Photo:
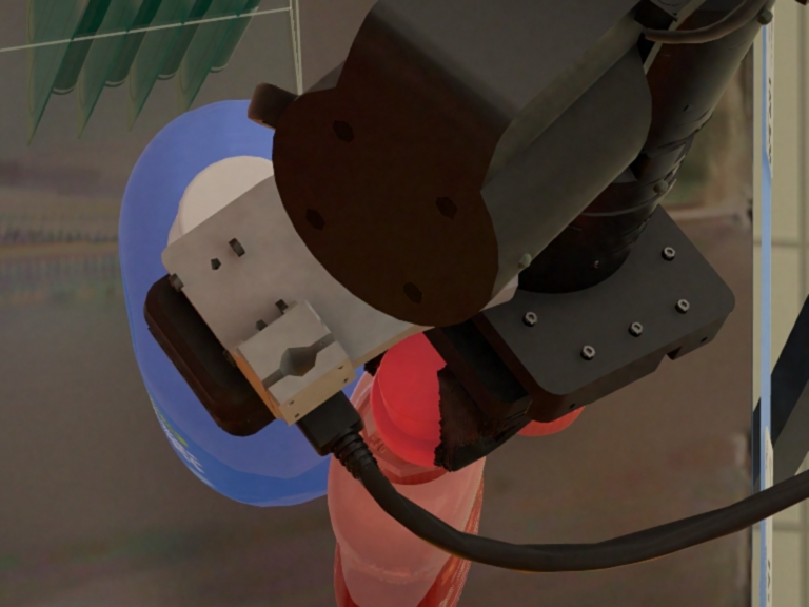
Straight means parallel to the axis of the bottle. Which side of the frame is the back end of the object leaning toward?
Left

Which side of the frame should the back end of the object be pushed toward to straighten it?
Right

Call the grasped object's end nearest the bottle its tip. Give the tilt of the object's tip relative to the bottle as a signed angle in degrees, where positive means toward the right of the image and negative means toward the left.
+5°

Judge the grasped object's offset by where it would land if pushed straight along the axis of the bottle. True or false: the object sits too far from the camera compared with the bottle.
True

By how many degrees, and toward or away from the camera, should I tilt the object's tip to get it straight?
2 degrees, away from the camera.

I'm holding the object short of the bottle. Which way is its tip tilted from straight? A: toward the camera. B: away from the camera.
A

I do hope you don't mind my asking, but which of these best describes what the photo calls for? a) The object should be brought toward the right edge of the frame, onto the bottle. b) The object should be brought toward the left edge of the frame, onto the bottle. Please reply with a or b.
b
